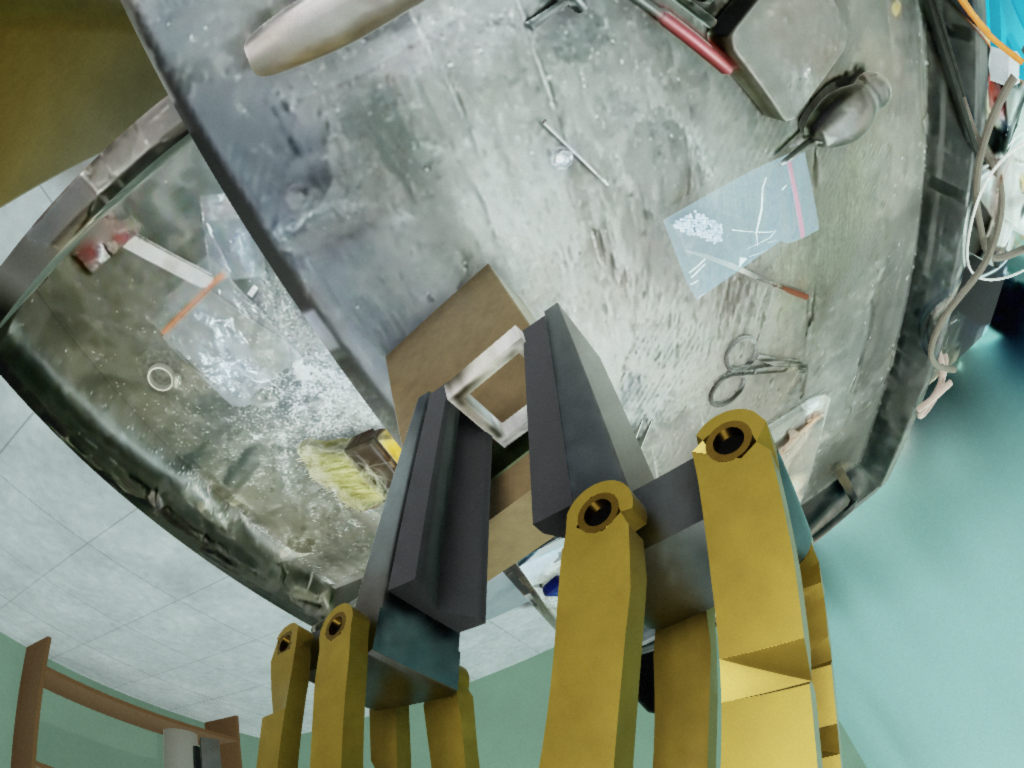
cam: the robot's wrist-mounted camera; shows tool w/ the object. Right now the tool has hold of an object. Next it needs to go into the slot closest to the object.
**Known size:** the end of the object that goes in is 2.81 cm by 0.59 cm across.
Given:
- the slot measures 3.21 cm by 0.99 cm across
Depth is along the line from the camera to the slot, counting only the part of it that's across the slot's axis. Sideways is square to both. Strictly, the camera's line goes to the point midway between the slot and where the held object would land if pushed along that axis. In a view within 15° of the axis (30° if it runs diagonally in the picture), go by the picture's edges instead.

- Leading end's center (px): x=537, y=414
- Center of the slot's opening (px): x=508, y=450
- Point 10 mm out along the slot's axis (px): x=488, y=435
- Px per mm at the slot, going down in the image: 3.3
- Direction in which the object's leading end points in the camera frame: [0.60, 0.51, 0.62]
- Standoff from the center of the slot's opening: 0 mm
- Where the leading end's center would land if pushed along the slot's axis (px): x=538, y=415
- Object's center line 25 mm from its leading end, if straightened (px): x=486, y=370
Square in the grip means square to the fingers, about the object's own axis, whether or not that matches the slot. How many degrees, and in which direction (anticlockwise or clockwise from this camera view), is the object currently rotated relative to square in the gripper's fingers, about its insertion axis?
6°, anticlockwise
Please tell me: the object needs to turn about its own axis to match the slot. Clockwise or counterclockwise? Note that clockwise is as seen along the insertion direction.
Counterclockwise
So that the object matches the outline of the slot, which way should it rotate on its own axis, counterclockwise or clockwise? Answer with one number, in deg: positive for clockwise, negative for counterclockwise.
-4
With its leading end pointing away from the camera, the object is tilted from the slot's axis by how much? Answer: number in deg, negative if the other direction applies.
-1
